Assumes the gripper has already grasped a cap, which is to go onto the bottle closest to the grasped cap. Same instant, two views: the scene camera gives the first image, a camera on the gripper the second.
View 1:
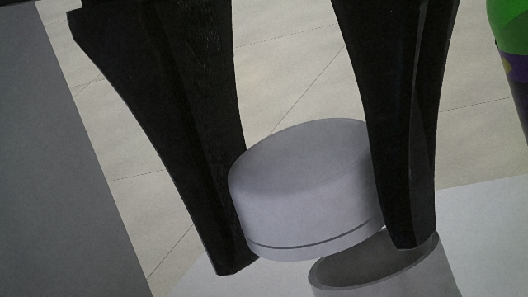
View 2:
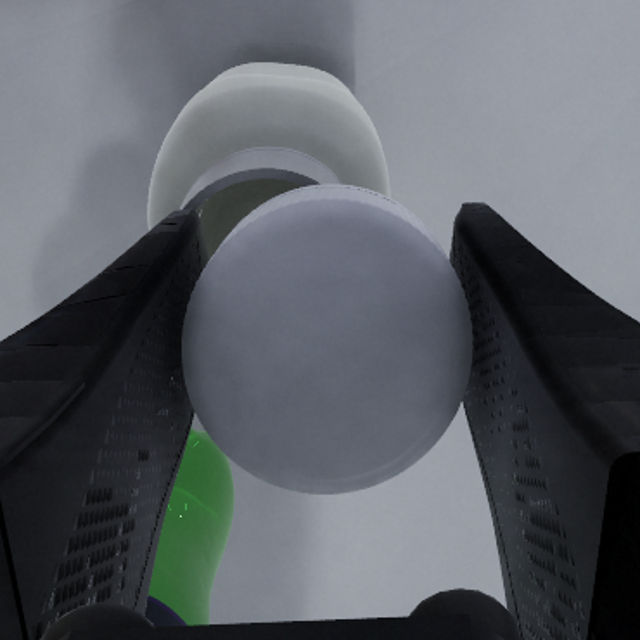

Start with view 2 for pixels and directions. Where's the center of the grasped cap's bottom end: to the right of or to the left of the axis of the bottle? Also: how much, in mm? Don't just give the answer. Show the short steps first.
Leading end at x=330, y=312, bottle at x=265, y=267
Gap along the axis ≈ 11.4 mm
Pushed straight on, it lands at x=327, y=286
Its miss has a component of 61.4 px right
Scale that way ≈ 6.08 px/mm
Offset = 61.4 / 6.08 = 10.1 mm
Answer: right, 10.1 mm
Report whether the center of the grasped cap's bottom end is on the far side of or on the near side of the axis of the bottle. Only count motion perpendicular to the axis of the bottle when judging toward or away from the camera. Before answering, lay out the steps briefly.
View 2: leading end at x=330, y=312, bottle at x=265, y=267
View 1: leading end at x=322, y=216, bottle at x=373, y=256
Let g be the gap along the axis, d the offset away from view 2's camera, and s the offset to the right in view 2
s ≈ 10.1 mm
In view 2 it looks 5.9 mm out along the axis: 0.32 g + 0.94 d - 0.12 s = 5.9
In view 1 it looks 13.2 mm out along the axis: 0.93 g + 0.35 d + 0.12 s = 13.2
Solving: g = 11.5 mm, d = 3.6 mm
Answer: far side
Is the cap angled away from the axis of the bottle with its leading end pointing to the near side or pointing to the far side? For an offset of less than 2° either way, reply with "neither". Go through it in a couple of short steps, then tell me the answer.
Leading end at x=330, y=312
10 mm back along its center line: x=329, y=331
If it were straight, that would be at x=334, y=339
The difference has a component of 8.3 px to the near side
At about 6.97 px/mm, that's 8.3 / 6.97 = 1.2 mm
Its rear end leans asin(1.2 / 10) = 7° that way, so its leading end points to the far side
Answer: far side
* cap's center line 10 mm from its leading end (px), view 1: x=310, y=181
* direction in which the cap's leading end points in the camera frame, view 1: [0.30, 0.86, 0.42]
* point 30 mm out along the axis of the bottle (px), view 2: x=257, y=345
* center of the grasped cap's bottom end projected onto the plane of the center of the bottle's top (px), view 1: x=337, y=258
